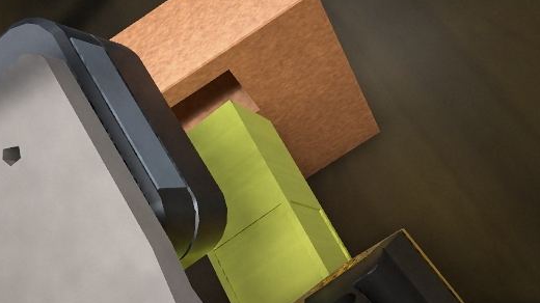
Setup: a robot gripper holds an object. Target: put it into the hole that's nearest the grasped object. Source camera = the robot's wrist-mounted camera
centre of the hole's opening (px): [209, 114]
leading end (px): [216, 137]
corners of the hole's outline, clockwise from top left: [153, 118], [228, 69], [260, 109], [192, 153]
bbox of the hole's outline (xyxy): [153, 69, 260, 153]
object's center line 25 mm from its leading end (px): [250, 199]
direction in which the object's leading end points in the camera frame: [-0.45, -0.79, 0.43]
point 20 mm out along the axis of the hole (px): [231, 155]
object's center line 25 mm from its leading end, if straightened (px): [247, 196]
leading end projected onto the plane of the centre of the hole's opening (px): [195, 96]
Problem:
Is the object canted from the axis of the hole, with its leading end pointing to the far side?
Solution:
no
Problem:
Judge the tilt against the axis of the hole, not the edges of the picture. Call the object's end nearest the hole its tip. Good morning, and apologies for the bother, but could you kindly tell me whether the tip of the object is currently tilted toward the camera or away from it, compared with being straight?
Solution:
Toward
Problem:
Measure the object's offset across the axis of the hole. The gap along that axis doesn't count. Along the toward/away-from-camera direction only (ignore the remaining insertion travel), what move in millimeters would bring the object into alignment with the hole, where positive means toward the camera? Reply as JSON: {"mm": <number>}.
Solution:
{"mm": -13.3}
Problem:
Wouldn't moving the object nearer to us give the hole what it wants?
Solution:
No
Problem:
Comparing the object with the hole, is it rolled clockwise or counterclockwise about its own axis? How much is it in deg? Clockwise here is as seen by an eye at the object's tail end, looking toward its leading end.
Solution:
counterclockwise, 11°
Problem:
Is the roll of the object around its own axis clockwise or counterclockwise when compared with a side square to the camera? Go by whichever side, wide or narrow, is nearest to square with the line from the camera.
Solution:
counterclockwise
